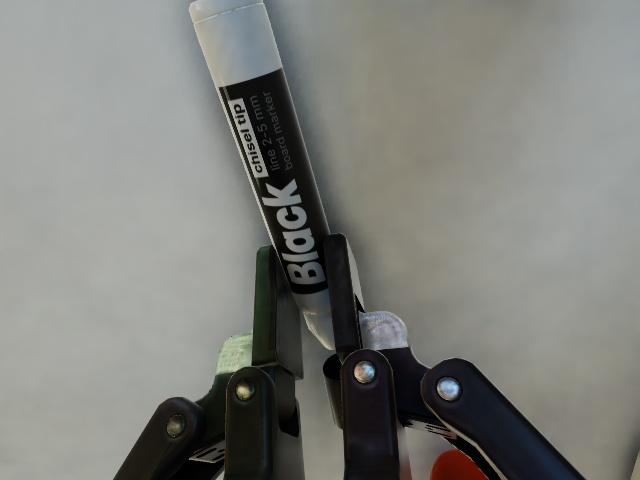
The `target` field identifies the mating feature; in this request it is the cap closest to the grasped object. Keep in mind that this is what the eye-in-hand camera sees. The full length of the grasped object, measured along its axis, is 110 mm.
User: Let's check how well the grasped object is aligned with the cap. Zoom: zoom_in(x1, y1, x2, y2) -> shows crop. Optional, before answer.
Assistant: zoom_in(250, 190, 460, 400)
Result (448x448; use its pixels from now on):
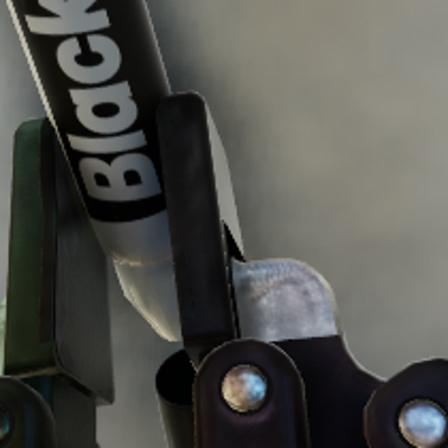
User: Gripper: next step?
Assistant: Tilt the grasped object's rear end 2.7° to the far side, pivoting on its leading end. Then guide it straight in.
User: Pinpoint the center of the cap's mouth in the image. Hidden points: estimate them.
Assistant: (197,374)
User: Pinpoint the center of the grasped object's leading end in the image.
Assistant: (181,323)
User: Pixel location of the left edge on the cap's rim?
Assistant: (156,386)
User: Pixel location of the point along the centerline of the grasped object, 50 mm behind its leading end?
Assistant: (95,58)
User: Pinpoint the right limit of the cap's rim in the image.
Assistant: (239,361)
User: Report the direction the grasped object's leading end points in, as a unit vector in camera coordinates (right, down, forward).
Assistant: [0.26, 0.85, 0.45]
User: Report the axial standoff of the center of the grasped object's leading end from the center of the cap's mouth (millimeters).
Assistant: 11 mm
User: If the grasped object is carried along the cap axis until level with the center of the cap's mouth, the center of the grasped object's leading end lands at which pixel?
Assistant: (196,375)
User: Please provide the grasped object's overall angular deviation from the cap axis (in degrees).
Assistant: 3.1°
